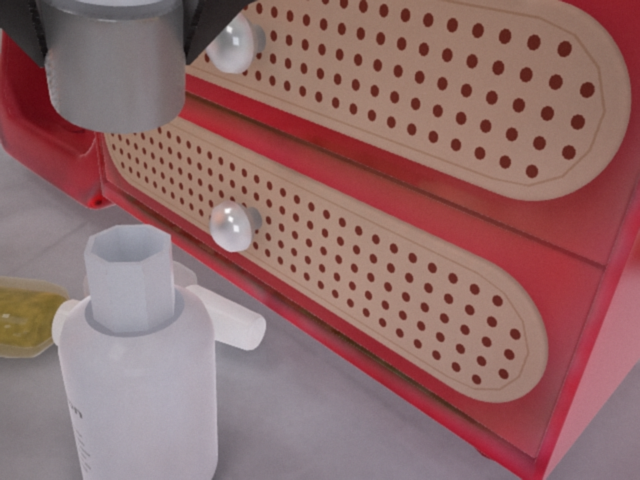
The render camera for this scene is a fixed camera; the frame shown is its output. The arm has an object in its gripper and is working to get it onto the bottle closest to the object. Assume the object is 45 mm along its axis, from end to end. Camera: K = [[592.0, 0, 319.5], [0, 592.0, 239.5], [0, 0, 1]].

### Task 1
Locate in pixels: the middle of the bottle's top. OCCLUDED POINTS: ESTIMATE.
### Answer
(128, 243)
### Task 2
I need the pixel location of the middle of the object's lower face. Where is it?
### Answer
(120, 100)
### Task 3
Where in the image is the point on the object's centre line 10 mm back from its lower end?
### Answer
(116, 53)
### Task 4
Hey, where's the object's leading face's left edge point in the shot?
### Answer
(51, 101)
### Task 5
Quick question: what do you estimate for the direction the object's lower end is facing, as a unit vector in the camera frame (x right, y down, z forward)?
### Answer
[-0.16, 0.73, 0.67]
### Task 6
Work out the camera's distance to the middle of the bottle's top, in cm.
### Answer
14.6 cm
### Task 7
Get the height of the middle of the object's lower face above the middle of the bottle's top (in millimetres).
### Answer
36
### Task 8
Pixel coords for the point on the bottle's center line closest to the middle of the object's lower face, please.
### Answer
(112, 91)
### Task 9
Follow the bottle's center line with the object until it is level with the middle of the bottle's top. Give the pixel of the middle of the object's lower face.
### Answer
(136, 257)
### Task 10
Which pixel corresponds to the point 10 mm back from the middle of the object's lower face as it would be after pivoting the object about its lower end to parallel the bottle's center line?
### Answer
(114, 48)
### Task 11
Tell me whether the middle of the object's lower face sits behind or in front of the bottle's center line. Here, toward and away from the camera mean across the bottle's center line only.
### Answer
in front
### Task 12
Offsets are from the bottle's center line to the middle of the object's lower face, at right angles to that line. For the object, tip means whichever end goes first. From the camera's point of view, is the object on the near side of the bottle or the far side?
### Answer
The near side.
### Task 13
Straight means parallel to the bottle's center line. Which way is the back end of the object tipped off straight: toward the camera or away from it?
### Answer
The back end is tipped toward the camera.
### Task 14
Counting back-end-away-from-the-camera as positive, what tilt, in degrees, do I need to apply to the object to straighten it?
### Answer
14 degrees
